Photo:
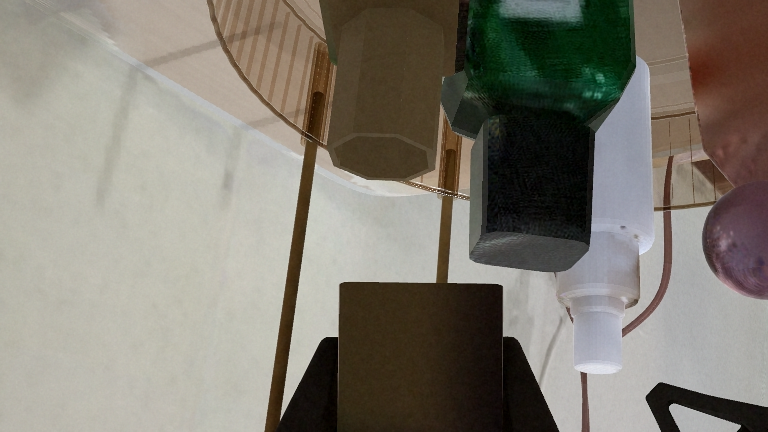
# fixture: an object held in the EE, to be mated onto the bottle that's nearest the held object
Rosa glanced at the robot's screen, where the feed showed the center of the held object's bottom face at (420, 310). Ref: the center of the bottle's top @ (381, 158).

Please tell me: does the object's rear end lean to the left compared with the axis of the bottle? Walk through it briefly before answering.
Leading end at (420, 310)
20 mm back along its center line: (419, 421)
If it were straight, that would be at (411, 421)
The difference has a component of 7.8 px to the right
At about 5.78 px/mm, that's 7.8 / 5.78 = 1.3 mm
Its rear end leans asin(1.3 / 20) = 4° that way, so its leading end points to the left
Answer: No
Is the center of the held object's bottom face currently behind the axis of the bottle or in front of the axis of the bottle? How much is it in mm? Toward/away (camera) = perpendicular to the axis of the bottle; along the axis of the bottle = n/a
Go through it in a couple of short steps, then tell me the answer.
Leading end at (420, 310), bottle at (381, 158)
Gap along the axis ≈ 34.3 mm
Pushed straight on, it lands at (433, 143)
Its miss has a component of 19.9 px toward the viewer
Scale that way ≈ 2.22 px/mm
Offset = 19.9 / 2.22 = 9.0 mm
Answer: In front, 9.0 mm
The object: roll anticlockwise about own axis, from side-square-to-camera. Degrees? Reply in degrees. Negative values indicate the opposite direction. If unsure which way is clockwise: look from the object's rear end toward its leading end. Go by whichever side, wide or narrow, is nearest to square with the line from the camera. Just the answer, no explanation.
0
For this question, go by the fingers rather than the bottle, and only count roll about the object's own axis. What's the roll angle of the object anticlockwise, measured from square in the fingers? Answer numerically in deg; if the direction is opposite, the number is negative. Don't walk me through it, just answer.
-2
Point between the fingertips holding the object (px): (419, 354)
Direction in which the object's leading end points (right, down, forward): [0.02, -0.92, 0.40]
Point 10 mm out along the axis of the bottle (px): (376, 202)
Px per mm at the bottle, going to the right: 4.8
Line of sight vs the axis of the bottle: 64°
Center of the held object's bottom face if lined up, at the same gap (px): (364, 317)
